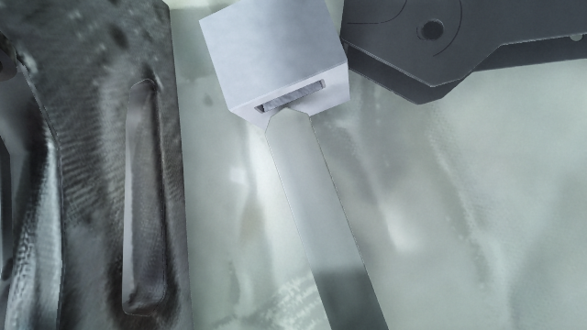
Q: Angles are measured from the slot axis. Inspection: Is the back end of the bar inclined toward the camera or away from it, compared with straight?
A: The back end is inclined 2° toward the camera.
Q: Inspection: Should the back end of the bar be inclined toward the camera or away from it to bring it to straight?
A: The back end should be inclined 2° away from the camera.
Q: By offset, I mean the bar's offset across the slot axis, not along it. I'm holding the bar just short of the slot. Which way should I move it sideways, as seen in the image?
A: Right.
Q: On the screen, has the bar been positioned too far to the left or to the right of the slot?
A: It has been positioned too far to the left.
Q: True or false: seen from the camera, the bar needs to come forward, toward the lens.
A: True
